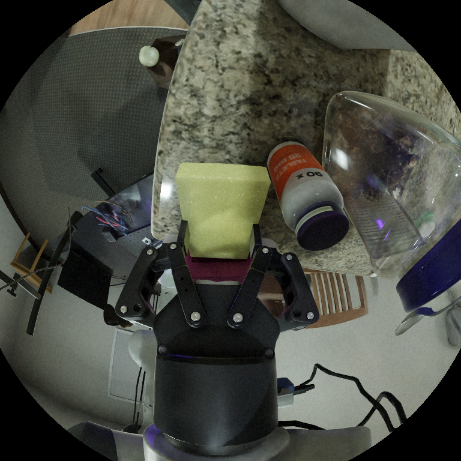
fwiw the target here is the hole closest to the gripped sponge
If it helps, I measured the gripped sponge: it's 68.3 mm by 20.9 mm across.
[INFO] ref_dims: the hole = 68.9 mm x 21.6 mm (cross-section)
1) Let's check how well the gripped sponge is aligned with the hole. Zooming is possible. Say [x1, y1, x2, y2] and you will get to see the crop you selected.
[120, 140, 290, 310]
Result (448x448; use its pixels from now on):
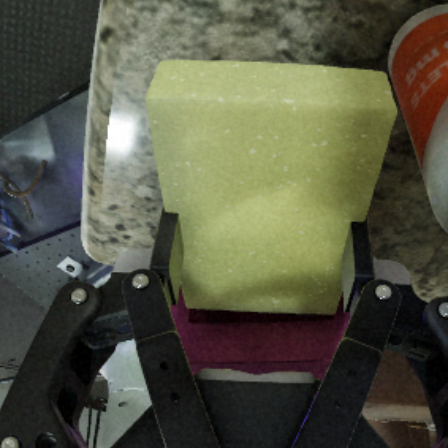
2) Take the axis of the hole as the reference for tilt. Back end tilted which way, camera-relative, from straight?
Toward the camera.
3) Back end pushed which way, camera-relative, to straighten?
Away from the camera.
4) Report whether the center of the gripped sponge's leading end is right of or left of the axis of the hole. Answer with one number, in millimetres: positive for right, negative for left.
0
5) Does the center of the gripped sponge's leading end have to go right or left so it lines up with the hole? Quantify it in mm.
0 mm
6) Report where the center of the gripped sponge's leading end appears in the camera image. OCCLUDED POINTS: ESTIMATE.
[261, 294]
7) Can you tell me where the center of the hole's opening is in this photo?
[262, 302]
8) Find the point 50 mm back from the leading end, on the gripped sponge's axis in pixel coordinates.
[264, 225]
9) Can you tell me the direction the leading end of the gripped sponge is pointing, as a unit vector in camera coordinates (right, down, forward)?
[-0.08, 0.61, 0.79]
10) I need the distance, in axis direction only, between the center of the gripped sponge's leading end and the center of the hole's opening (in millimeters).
5 mm
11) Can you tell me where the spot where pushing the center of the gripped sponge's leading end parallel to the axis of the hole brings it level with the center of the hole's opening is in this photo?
[262, 299]
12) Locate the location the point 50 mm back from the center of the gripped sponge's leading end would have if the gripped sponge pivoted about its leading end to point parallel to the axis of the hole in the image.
[247, 220]
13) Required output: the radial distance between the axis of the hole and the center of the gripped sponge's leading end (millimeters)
2 mm
